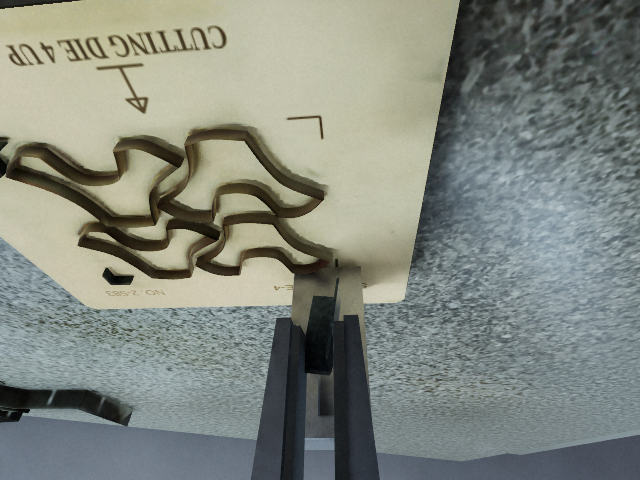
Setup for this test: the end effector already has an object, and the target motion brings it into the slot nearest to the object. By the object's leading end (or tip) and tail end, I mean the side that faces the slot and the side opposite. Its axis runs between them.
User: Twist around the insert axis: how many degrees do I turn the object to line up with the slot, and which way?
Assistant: 8°, counterclockwise
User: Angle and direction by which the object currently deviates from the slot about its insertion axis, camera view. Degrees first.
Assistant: 8° clockwise
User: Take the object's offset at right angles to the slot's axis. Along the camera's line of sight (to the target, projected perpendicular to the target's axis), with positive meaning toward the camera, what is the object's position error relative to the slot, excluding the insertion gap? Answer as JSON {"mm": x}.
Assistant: {"mm": 4}
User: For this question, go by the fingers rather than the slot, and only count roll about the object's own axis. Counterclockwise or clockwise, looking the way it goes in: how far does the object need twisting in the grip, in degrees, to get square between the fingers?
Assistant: counterclockwise, 8 degrees
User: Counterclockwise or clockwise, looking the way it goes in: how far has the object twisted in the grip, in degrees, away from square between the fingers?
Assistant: clockwise, 8 degrees
